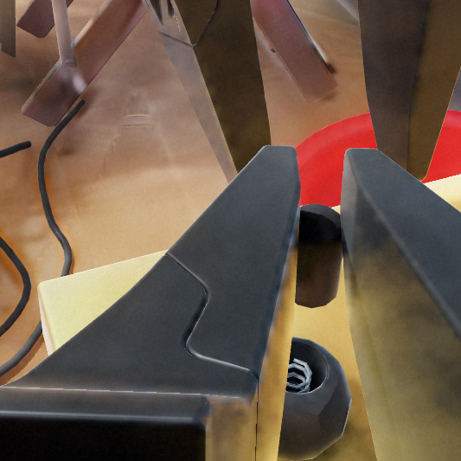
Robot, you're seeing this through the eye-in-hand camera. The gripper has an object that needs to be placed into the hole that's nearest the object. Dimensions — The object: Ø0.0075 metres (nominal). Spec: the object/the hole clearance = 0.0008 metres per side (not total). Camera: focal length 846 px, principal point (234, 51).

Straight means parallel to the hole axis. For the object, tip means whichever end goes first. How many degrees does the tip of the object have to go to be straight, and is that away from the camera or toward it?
4°, toward the camera
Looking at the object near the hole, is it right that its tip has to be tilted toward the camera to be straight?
Yes
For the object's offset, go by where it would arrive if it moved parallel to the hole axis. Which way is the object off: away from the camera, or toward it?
toward
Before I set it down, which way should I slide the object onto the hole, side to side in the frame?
Left
